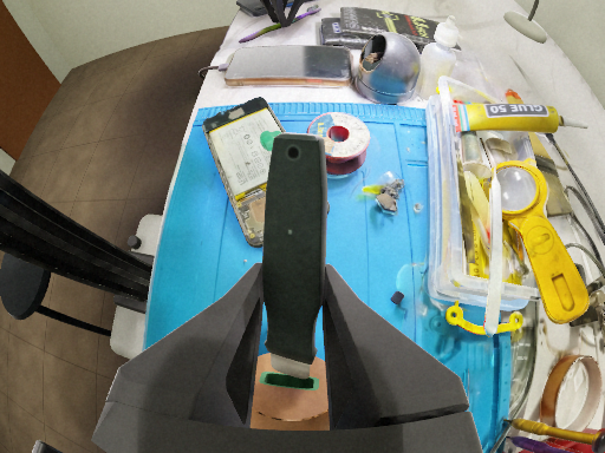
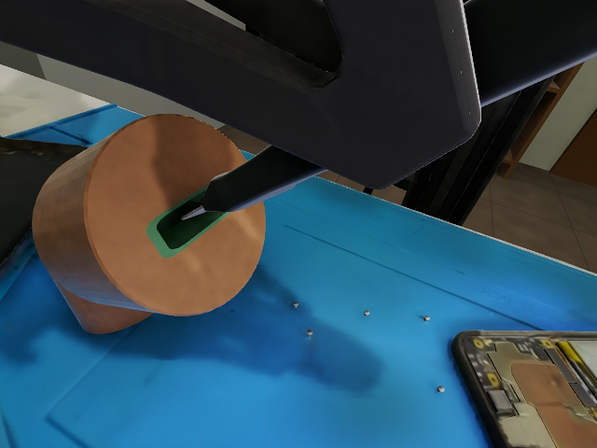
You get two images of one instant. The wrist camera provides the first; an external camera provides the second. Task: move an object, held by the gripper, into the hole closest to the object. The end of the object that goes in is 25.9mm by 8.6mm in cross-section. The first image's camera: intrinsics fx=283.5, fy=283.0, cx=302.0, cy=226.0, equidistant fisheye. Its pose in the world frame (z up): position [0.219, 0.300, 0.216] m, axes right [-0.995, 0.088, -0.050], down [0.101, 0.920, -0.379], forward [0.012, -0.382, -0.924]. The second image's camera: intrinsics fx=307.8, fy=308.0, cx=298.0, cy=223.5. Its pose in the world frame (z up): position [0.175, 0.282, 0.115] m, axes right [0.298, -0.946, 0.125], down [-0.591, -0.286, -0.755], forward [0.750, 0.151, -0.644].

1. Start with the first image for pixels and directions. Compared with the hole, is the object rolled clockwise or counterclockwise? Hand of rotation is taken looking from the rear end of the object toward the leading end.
Clockwise
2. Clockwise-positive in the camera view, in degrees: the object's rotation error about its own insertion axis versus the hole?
13°
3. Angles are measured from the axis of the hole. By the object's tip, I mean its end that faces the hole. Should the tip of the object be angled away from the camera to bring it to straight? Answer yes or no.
no
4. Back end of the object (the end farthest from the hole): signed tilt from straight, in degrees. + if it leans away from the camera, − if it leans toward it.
-11°
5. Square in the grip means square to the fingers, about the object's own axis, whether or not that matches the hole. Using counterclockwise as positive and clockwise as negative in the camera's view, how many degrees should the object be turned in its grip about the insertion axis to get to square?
+20°
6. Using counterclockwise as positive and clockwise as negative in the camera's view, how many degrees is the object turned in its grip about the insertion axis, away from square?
-20°
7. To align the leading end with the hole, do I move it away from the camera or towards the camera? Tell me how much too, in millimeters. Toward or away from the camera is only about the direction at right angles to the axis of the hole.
Away, 0.6 mm
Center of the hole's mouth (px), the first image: (289,381)
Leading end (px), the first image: (289,375)
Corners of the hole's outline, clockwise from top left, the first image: (267,372), (314,378), (313,389), (263,383)
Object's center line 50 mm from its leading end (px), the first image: (292,305)
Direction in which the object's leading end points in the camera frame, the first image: [-0.05, 0.92, 0.38]
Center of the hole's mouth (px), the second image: (198,213)
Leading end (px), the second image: (208,209)
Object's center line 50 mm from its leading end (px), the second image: (353,131)
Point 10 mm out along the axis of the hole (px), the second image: (220,209)
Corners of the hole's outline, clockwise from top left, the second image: (153,223), (221,179), (234,205), (172,253)
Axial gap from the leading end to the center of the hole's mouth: 5.1 mm
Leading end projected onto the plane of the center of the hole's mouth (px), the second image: (197,211)
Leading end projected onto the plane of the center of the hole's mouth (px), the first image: (289,381)
